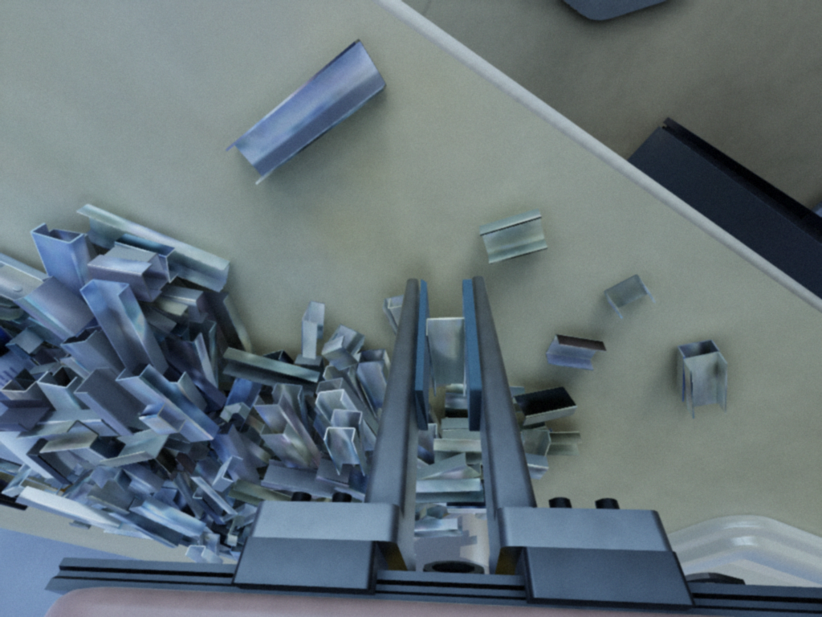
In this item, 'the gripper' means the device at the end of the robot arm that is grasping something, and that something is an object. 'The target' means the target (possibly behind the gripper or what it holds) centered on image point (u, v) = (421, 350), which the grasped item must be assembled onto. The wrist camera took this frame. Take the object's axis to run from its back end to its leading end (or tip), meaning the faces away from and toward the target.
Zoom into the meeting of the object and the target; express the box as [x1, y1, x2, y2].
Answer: [330, 230, 590, 490]
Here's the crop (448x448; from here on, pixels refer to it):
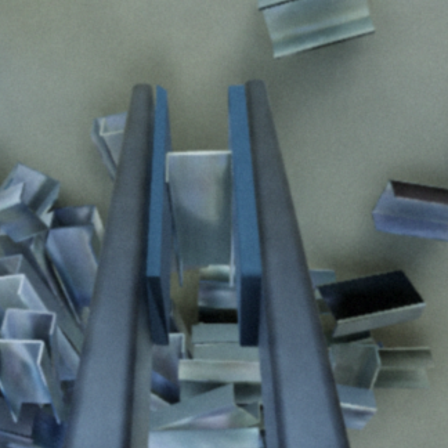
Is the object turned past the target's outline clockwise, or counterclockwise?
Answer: clockwise
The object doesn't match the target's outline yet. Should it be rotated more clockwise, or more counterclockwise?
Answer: It should be rotated more counterclockwise.
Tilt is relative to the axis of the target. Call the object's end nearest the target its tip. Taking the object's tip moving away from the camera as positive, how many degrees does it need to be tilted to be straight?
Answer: 15.3°
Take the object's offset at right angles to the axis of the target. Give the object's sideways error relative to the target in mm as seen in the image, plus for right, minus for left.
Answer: +10.0 mm
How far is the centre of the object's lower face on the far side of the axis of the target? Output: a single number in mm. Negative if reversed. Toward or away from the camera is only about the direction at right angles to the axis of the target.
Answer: -10.3
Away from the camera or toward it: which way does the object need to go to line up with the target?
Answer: away
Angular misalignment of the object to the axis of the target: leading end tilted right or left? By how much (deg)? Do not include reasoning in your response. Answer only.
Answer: left, 2.7°
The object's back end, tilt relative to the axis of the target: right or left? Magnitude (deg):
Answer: right, 2.7°
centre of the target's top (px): (158, 207)
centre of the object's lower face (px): (203, 215)
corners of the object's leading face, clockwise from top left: (164, 152), (234, 150), (231, 262), (179, 263)
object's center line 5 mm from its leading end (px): (203, 236)
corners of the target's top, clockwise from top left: (97, 136), (154, 125), (209, 268), (161, 274)
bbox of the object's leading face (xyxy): [164, 150, 234, 263]
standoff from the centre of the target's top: 11.0 mm
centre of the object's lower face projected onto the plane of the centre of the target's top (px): (203, 178)
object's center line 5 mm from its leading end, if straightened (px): (202, 233)
